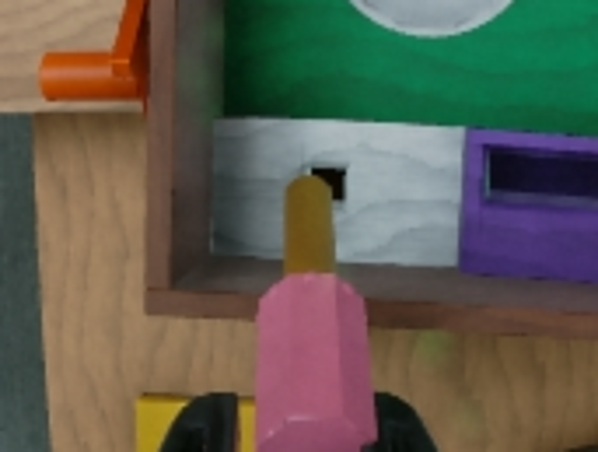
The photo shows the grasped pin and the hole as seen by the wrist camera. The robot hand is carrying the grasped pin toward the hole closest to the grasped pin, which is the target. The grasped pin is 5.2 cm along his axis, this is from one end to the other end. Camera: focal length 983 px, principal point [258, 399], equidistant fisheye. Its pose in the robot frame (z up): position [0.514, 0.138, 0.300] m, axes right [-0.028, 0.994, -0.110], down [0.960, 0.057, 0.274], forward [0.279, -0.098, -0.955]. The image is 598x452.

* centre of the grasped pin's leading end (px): [307, 185]
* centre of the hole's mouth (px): [325, 188]
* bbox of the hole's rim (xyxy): [300, 163, 349, 212]
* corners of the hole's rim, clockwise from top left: [302, 163], [349, 166], [347, 212], [300, 210]
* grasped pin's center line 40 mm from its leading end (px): [313, 378]
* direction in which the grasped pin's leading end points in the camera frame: [0.03, -0.65, 0.76]

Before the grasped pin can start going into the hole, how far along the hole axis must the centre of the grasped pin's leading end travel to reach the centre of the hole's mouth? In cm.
Hard to tell from nearly end-on: probably 3.50 to 5.40 cm. A side view would help.
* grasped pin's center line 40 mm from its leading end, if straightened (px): [281, 212]
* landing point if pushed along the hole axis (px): [322, 170]

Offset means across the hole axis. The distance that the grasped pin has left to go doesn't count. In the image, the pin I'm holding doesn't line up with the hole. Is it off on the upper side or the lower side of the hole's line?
upper

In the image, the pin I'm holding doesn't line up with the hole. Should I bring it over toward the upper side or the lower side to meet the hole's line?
lower

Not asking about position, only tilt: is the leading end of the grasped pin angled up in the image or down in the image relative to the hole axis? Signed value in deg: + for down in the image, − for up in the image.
-25

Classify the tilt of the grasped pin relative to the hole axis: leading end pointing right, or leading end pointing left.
left

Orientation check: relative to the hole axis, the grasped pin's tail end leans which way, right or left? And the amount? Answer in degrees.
right, 4 degrees

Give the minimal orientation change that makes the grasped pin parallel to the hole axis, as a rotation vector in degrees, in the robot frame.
[5, -25, 0]

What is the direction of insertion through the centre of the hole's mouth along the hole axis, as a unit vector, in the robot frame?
[0.00, 0.00, -1.00]
